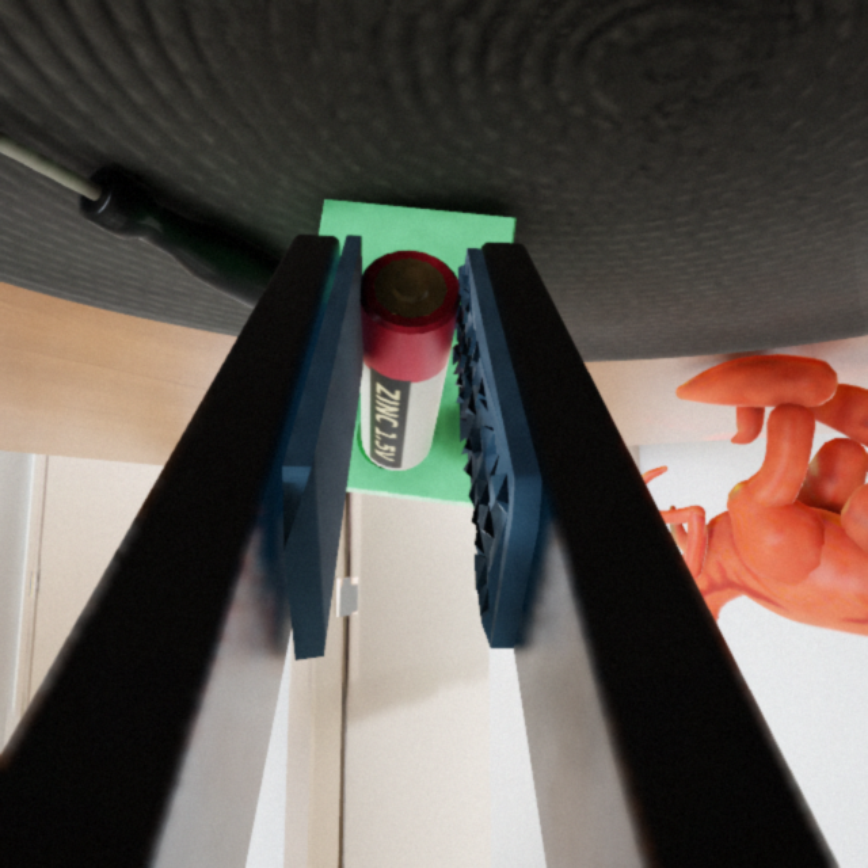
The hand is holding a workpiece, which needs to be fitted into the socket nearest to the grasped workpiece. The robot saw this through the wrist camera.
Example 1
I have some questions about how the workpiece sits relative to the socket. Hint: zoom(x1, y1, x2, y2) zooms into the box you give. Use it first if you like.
zoom(190, 260, 490, 560)
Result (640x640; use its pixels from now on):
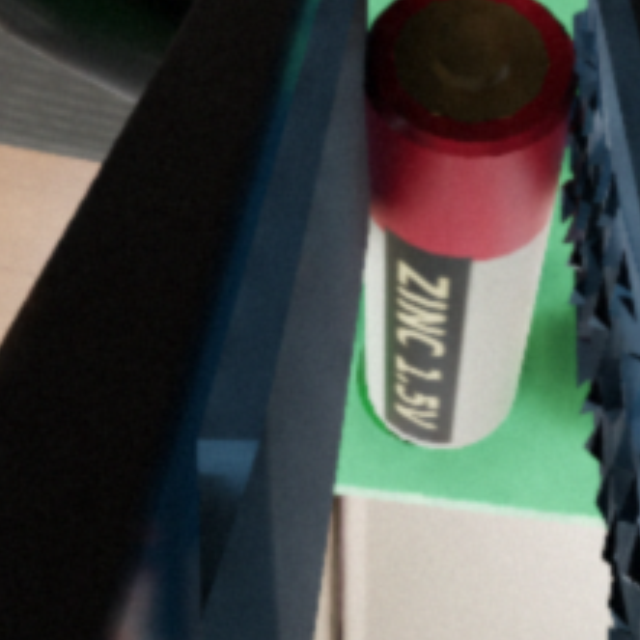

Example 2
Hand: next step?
Swing the workpiece's rear end 8.1 degrees left and 17.3 degrees down in the image, pivoting on its leading end. Shift the workpiece 2.5 mm left and 2.4 mm up in the image. Then push it straight in.

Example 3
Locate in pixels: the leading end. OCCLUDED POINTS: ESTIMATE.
x=441, y=384

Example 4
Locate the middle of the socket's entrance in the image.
x=428, y=373

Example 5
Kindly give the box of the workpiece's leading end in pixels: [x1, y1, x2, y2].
[366, 318, 516, 453]

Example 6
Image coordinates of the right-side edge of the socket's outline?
x=500, y=373

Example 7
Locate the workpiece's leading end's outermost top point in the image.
x=441, y=318

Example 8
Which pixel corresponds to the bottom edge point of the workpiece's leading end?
x=442, y=453

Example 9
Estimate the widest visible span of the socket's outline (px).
146

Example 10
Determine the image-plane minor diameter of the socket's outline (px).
142

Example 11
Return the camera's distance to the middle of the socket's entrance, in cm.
14.5 cm

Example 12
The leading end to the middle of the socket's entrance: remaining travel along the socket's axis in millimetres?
Unclear from nearly end-on: probably 6 to 21 mm. A side view would help.

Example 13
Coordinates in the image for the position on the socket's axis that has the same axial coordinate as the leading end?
x=415, y=359

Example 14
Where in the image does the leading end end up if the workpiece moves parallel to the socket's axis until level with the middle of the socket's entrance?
x=452, y=397

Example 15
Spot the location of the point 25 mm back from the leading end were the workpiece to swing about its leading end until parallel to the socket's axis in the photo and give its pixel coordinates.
x=405, y=342
